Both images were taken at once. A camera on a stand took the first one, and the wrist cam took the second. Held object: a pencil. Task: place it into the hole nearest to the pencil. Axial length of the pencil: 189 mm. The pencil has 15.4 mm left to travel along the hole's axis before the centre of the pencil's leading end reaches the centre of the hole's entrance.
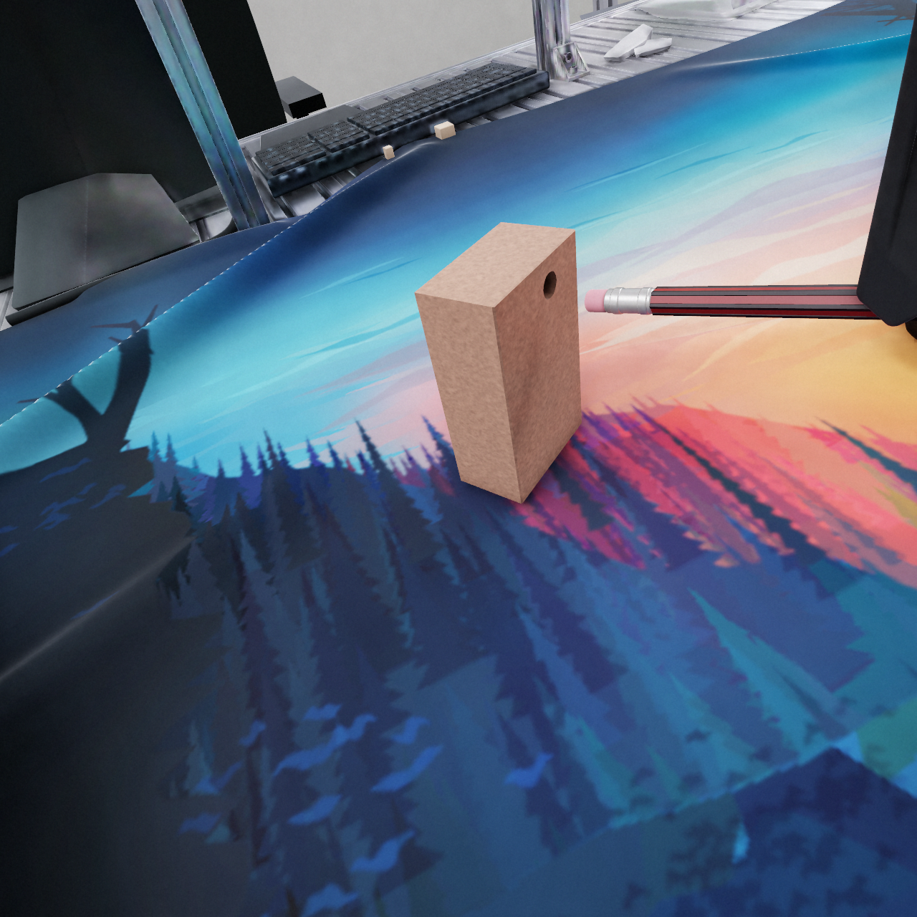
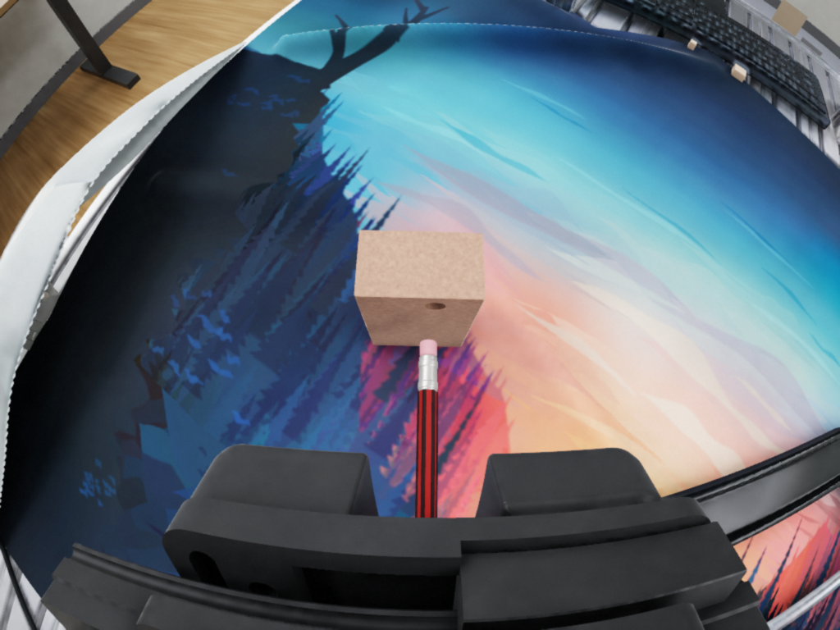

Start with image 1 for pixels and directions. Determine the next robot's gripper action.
Swing the pencil's tail end 7.9° toward the bottom of the picture and 4.9° further from the camera, pivoting on its leading end. Shift the pencil 3 mm toward the top of the picture and 1 mm further from the camera. Then slide it straight in.
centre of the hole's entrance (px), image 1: (550, 285)
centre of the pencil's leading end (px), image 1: (588, 300)
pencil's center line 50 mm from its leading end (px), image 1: (755, 301)
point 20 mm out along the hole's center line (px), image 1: (605, 293)
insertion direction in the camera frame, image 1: [-0.81, -0.29, 0.51]
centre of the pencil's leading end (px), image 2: (428, 341)
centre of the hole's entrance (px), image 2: (435, 306)
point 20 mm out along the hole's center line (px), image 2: (434, 351)
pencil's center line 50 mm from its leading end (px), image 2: (427, 460)
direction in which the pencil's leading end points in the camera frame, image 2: [0.02, -0.90, 0.44]
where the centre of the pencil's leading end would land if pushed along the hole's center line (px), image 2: (428, 307)
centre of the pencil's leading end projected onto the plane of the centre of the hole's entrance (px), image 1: (546, 293)

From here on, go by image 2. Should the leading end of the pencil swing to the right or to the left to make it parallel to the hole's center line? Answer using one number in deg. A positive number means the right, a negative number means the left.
+0.4

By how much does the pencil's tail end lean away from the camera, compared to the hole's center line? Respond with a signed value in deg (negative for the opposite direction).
-9.3
